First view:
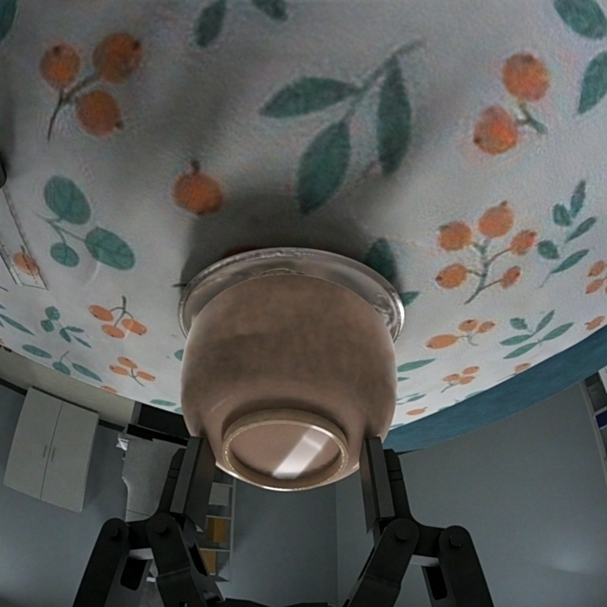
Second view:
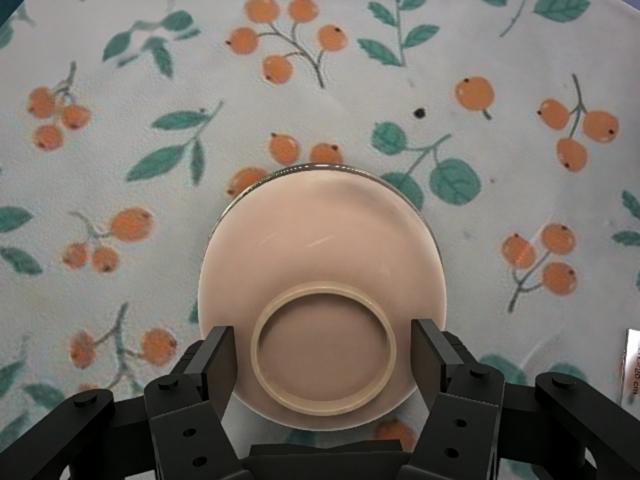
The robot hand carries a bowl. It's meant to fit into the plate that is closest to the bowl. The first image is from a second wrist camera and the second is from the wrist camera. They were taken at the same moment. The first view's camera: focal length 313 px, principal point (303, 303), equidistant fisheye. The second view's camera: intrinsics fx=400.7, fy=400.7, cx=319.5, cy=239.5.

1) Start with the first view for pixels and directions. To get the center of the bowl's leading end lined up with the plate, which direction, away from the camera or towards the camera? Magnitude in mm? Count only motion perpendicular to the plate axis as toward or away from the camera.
Away, 6.0 mm
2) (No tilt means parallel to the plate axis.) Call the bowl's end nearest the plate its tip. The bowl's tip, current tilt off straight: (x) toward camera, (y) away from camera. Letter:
y
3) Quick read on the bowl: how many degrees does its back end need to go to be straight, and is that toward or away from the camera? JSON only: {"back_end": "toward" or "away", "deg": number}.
{"back_end": "away", "deg": 25}
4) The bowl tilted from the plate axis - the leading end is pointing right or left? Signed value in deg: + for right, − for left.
1
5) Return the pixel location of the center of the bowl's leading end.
(289, 373)
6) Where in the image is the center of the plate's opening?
(290, 336)
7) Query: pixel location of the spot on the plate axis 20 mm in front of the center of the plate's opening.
(289, 364)
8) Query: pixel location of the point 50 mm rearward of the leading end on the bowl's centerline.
(285, 444)
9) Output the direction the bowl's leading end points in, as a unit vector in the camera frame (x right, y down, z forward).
[0.00, -0.44, 0.90]
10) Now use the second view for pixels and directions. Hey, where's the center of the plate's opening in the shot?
(321, 280)
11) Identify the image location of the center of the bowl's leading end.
(321, 289)
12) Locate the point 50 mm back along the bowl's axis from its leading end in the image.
(322, 341)
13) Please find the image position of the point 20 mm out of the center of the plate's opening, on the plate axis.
(321, 278)
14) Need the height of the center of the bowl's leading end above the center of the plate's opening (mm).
29.1 mm
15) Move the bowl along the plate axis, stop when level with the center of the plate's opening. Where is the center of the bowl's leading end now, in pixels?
(321, 291)
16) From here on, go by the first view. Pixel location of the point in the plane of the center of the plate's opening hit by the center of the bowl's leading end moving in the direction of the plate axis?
(290, 330)
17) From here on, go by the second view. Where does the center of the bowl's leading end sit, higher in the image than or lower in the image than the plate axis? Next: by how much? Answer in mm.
Lower, 6.0 mm
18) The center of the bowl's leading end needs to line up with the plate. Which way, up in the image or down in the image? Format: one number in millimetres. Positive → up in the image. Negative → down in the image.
6.0
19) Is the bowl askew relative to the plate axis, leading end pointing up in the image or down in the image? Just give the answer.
Up
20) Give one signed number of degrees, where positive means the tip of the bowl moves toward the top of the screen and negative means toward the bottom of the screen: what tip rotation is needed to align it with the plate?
-25
